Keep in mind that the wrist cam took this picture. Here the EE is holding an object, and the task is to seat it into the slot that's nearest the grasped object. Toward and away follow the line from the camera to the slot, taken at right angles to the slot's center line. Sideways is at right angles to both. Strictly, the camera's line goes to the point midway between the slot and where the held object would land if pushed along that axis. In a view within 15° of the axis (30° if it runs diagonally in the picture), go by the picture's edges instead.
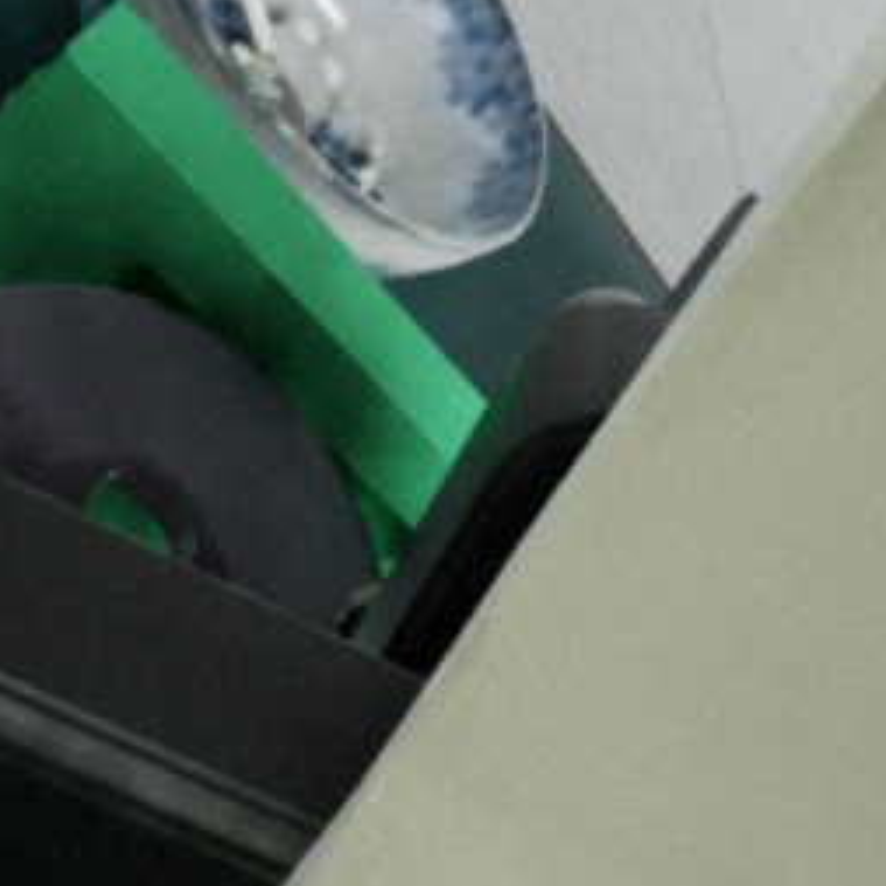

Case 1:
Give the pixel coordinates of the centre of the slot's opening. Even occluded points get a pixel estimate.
(271, 422)
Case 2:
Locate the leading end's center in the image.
(266, 391)
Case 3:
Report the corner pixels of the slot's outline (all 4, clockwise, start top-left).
(98, 288), (141, 257), (426, 543), (382, 563)
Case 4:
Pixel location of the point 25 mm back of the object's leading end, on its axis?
(197, 513)
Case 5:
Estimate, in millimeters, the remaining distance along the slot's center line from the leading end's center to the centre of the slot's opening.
3 mm
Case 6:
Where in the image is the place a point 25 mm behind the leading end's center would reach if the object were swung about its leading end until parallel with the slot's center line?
(204, 507)
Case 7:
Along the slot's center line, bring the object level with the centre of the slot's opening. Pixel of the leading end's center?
(273, 378)
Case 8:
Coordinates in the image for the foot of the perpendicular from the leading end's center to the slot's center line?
(264, 436)
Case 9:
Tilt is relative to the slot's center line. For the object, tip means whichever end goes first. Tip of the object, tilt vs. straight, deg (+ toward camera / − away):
4°
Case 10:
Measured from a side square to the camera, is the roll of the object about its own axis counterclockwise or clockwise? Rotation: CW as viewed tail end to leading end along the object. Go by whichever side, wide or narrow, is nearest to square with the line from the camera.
clockwise
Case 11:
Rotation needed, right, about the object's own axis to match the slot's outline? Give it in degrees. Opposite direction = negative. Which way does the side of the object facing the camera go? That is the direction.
-1
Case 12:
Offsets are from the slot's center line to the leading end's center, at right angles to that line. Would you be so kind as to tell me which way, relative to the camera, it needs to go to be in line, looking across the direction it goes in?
Away from the camera
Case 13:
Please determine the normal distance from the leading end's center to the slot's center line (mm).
9 mm
